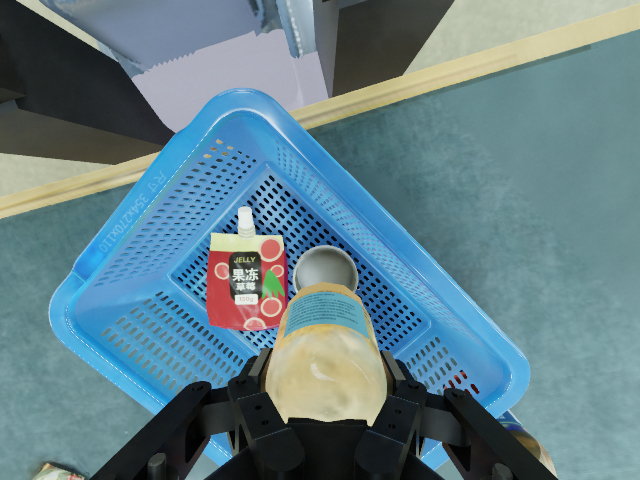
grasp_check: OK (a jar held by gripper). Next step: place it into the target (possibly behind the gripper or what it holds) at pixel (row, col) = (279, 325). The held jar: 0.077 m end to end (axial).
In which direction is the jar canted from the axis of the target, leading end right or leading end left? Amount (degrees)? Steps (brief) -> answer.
Leading end at (325, 318)
50 mm back along its center line: (325, 367)
If it were straight, that would be at (326, 358)
The difference has a component of 0.4 px left
At about 1.68 px/mm, that's 0.4 / 1.68 = 0.2 mm
Its back end leans asin(0.2 / 50) = 0° that way
Final answer: 0 deg
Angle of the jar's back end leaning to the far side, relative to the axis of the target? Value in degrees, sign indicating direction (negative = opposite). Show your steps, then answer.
If it were straight, the jar would be seen about 27° from end-on
It's seen about 35° from end-on
Its back end leans 35 - 27 = 8° to the far side, so its leading end points to the near side
Final answer: 8
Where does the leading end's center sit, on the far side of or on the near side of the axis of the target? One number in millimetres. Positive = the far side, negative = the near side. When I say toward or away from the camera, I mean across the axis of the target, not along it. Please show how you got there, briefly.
Leading end at (325, 318), target at (325, 279)
Gap along the axis ≈ 78.8 mm
Pushed straight in, it lands at (325, 282)
Its miss has a component of 3.3 px to the far side
Scale that way ≈ 0.9 px/mm
Offset = 3.3 / 0.9 = 3.7 mm
Final answer: 3.7
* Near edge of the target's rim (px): (325, 249)
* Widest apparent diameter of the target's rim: 61 px
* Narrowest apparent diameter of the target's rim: 57 px
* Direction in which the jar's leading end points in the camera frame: [0.02, -0.32, 0.95]
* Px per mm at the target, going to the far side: 0.9
